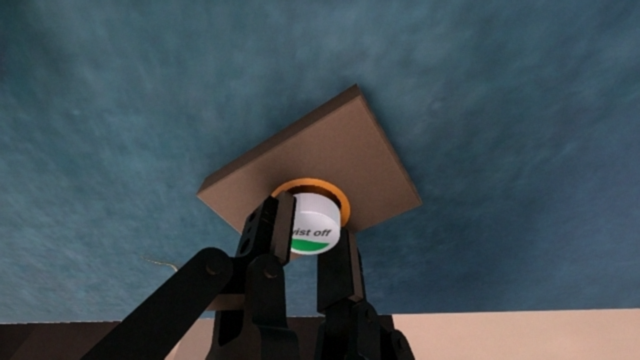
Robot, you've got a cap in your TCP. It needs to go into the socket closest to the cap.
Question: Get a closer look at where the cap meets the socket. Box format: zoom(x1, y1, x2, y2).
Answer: zoom(270, 160, 390, 280)
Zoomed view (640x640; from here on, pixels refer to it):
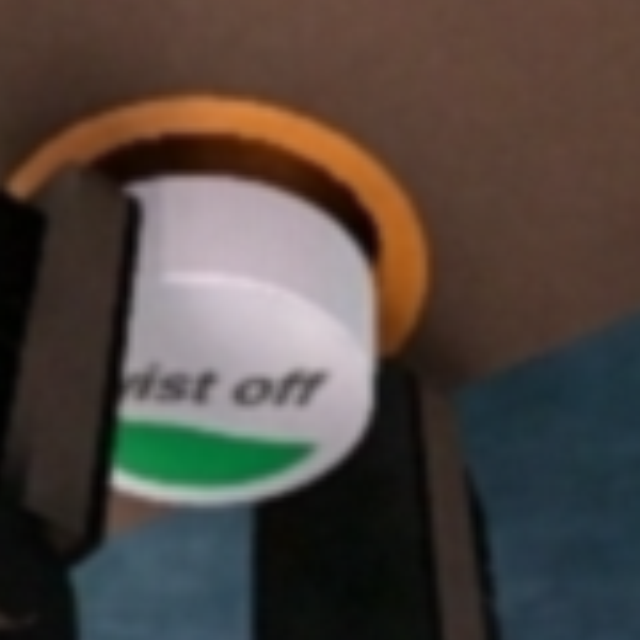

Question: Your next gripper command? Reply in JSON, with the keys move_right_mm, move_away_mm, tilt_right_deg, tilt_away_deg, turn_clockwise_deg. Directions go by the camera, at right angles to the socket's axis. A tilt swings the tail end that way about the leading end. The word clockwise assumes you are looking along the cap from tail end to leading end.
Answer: {"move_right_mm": 0.1, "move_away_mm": 0.1, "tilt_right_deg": 0, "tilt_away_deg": -4, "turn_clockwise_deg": 0}

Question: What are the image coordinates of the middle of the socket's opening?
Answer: (206, 277)

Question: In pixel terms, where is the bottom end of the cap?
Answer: (203, 301)

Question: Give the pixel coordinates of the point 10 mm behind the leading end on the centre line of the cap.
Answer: (198, 381)

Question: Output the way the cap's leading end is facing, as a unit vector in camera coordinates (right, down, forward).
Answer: [0.01, -0.64, 0.77]

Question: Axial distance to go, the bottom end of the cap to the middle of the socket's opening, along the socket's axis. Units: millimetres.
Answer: 3.5 mm

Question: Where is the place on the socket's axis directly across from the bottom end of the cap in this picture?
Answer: (204, 301)

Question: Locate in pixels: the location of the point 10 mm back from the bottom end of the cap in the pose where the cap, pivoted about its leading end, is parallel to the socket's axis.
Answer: (198, 376)

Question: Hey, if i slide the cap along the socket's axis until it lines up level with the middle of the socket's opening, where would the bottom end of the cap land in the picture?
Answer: (205, 276)

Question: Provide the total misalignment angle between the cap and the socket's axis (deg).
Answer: 4°
